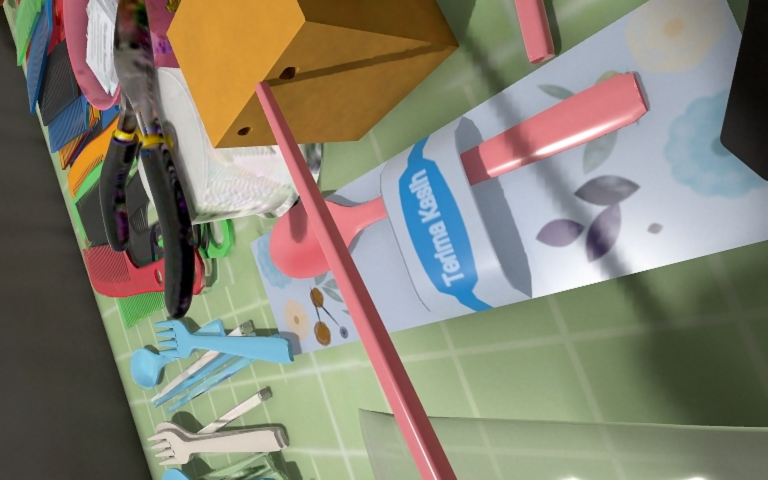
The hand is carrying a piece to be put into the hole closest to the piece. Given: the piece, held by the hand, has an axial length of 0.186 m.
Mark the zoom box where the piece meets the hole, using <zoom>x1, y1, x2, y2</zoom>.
<zoom>200, 50, 340, 190</zoom>
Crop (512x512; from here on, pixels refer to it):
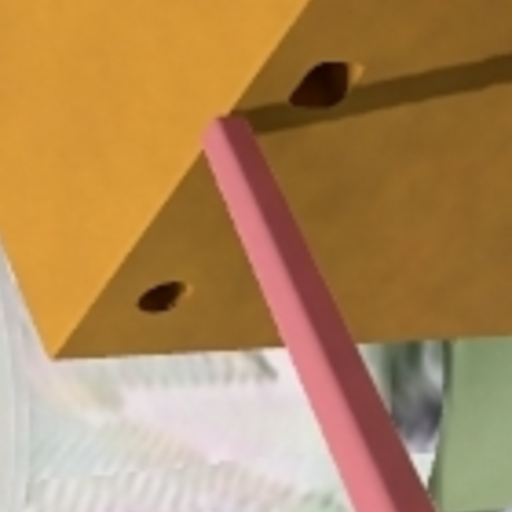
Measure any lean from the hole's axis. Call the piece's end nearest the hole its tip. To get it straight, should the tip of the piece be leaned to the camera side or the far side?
Lean it 6° to the camera side.
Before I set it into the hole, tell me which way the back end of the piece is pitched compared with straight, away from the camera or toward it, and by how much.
Toward the camera by 6°
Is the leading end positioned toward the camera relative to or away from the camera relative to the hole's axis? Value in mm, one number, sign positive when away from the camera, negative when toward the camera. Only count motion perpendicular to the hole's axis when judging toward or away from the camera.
0.0
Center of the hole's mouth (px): (326, 85)
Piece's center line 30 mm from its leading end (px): (384, 482)
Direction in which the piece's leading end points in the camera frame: [-0.42, -0.87, 0.26]
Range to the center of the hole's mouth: 13.9 cm
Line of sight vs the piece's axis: 54°
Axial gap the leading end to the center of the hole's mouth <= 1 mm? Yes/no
Yes
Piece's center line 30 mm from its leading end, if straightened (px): (385, 500)
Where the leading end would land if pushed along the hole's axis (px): (222, 128)
